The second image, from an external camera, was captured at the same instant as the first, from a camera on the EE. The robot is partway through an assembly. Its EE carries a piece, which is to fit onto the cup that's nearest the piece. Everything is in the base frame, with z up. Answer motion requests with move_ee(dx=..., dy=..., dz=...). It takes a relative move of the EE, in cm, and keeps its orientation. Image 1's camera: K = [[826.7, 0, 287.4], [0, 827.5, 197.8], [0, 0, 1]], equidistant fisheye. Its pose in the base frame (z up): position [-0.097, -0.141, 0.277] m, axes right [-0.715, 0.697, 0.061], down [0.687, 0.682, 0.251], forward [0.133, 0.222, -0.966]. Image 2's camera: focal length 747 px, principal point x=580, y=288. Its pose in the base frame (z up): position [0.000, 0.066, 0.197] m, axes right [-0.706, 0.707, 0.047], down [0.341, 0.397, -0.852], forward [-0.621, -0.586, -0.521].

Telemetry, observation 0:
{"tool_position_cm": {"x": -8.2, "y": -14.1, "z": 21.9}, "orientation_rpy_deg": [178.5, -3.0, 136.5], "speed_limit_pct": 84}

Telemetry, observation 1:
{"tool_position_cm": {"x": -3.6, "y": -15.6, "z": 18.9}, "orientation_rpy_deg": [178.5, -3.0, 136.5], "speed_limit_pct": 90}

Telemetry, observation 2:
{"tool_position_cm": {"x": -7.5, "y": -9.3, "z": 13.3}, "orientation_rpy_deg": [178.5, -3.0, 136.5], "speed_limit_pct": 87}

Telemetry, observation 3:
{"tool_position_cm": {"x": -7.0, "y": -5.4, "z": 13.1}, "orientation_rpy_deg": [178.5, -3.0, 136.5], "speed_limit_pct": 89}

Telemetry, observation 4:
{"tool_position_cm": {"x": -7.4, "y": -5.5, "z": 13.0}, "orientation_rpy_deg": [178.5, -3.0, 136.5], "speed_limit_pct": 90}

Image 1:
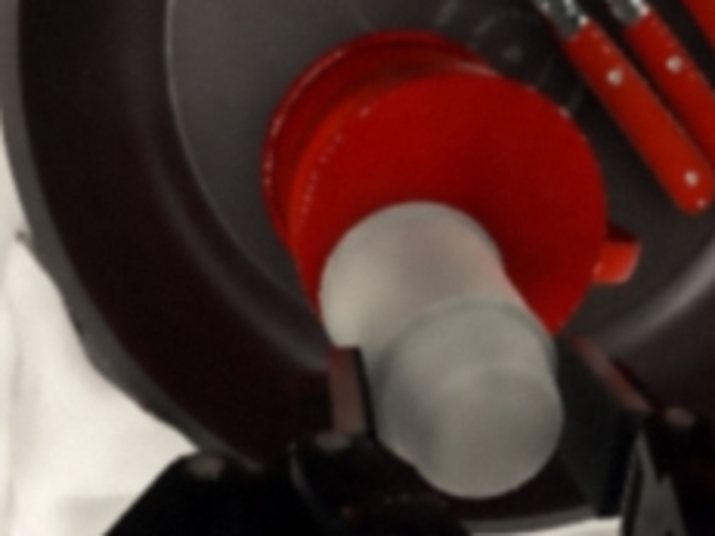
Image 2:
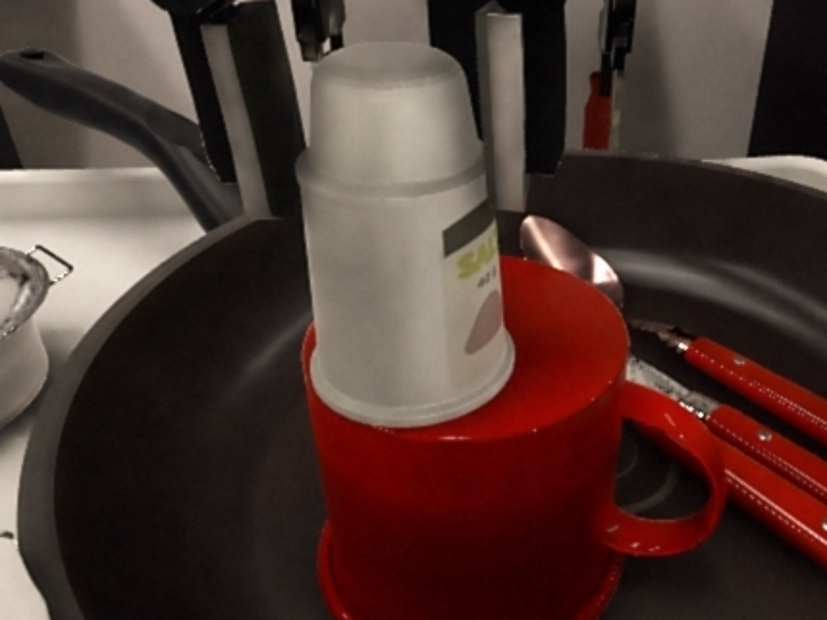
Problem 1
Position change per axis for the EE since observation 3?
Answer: {"x": -0.4, "y": -0.1, "z": -0.1}
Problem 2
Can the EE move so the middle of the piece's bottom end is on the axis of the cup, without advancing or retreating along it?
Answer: move_ee(dx=-1.8, dy=-0.2, dz=0.0)
